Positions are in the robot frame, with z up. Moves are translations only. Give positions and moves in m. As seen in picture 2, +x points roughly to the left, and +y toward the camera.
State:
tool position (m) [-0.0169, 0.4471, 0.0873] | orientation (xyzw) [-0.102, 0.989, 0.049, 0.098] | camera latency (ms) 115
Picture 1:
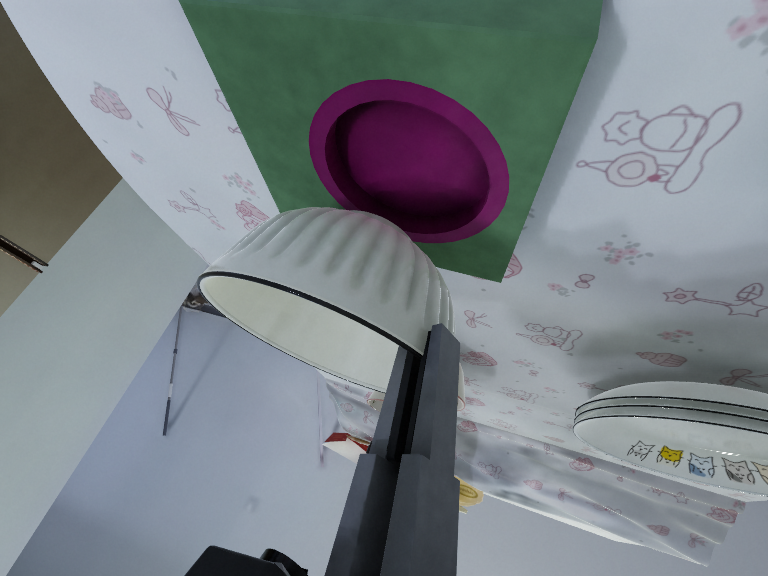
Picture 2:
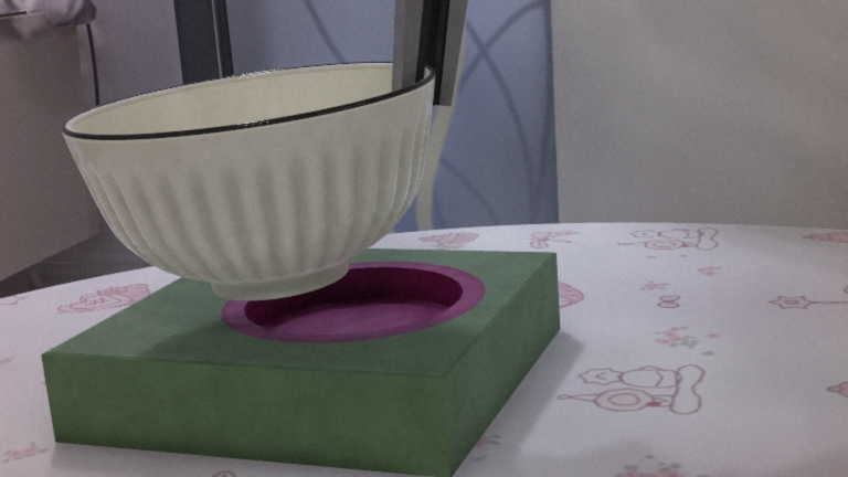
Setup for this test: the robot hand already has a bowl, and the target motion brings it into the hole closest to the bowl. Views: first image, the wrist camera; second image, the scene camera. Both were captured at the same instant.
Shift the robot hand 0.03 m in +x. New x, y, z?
[0.0131, 0.4471, 0.0873]

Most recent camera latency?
115 ms
